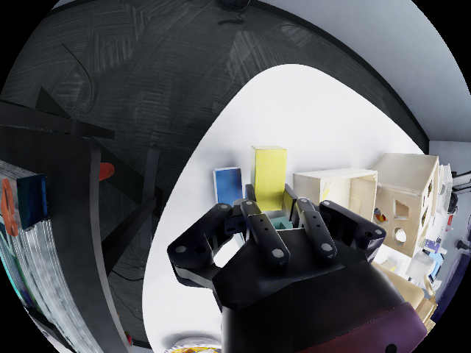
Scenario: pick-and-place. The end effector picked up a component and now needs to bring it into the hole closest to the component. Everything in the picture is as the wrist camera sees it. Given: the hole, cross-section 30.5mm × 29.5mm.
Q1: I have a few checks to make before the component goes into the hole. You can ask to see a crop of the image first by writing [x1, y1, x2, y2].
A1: [210, 120, 350, 260]
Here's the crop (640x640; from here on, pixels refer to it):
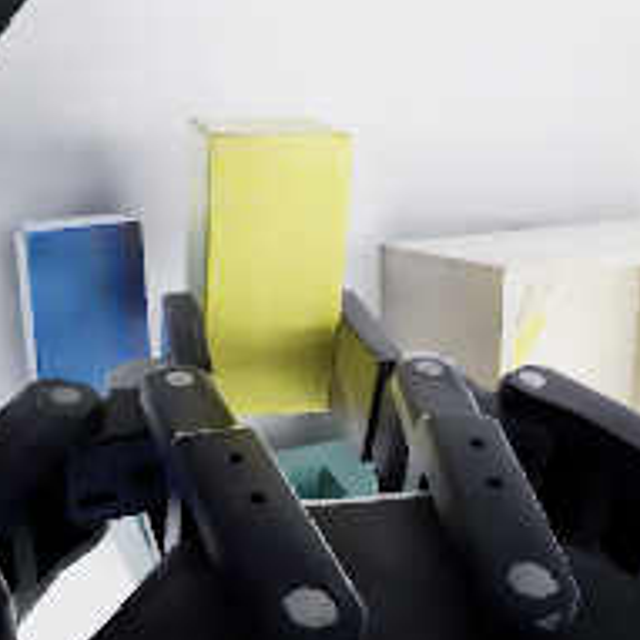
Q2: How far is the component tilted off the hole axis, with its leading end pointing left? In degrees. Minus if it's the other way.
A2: 0
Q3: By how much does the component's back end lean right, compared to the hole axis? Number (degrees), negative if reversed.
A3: 0
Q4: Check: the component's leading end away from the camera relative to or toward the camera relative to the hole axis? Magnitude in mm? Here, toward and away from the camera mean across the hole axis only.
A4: Toward, 4.0 mm
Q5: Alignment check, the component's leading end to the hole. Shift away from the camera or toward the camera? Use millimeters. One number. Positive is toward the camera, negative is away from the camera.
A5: -4.0
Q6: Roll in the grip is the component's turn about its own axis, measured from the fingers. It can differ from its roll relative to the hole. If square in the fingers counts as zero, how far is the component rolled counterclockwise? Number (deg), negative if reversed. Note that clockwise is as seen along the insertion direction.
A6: 2
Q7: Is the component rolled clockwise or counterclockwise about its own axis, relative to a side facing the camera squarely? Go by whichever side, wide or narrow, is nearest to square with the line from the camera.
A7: Counterclockwise
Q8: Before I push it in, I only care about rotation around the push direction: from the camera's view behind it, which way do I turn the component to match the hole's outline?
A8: Counterclockwise
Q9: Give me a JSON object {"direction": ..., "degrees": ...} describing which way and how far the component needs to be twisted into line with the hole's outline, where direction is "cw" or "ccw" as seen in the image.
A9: {"direction": "ccw", "degrees": 10}
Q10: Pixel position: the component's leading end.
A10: (252, 387)
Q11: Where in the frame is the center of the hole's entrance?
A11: (295, 506)
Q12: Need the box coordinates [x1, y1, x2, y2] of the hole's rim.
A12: [219, 462, 375, 555]
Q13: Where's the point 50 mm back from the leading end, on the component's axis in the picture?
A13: (263, 168)
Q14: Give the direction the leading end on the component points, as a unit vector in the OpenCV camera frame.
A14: [0.01, 0.96, 0.30]
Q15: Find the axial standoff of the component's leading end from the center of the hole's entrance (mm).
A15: 36.2 mm
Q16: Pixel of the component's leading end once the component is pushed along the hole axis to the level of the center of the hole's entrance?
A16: (243, 511)
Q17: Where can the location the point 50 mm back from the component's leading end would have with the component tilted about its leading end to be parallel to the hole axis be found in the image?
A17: (263, 172)
